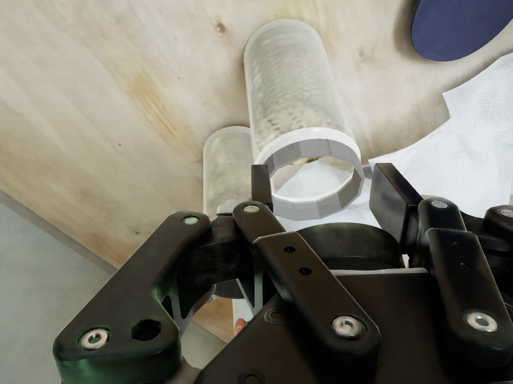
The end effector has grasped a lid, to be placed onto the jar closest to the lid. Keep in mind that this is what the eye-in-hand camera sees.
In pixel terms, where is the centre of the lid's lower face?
(330, 260)

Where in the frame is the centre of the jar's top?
(311, 190)

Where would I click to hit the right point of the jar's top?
(364, 178)

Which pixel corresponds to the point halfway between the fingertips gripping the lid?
(318, 183)

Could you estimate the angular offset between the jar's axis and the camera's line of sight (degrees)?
52°

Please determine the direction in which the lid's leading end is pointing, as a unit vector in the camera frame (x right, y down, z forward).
[-0.03, -0.77, 0.64]

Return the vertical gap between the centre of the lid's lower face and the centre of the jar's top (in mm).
33.0 mm

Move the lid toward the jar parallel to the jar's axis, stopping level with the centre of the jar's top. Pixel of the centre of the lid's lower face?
(314, 193)

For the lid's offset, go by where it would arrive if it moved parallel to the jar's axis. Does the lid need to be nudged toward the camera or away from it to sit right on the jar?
Toward it

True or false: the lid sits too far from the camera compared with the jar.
True

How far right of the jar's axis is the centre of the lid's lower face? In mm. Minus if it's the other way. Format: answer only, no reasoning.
0.8

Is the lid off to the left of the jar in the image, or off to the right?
It's off to the right.

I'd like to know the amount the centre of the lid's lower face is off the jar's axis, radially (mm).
2.0 mm
